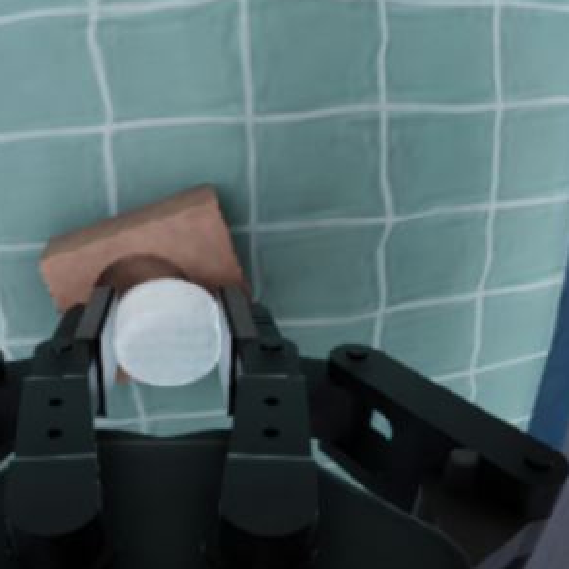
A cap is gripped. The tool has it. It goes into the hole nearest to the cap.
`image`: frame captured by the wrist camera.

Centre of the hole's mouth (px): (143, 302)
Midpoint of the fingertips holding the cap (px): (167, 326)
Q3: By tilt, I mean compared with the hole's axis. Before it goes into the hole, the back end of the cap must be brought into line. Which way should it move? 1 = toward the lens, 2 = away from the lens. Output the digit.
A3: 1
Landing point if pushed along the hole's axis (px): (166, 302)
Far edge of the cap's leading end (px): (167, 355)
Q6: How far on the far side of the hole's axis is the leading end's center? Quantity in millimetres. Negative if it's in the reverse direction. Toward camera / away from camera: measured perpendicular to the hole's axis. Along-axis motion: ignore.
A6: 0
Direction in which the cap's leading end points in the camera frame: [-0.02, -0.48, 0.88]
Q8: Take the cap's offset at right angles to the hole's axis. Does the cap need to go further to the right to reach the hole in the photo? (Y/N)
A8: N
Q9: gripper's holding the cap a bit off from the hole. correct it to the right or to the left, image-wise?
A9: to the left
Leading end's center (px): (167, 319)
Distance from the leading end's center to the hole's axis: 7 mm
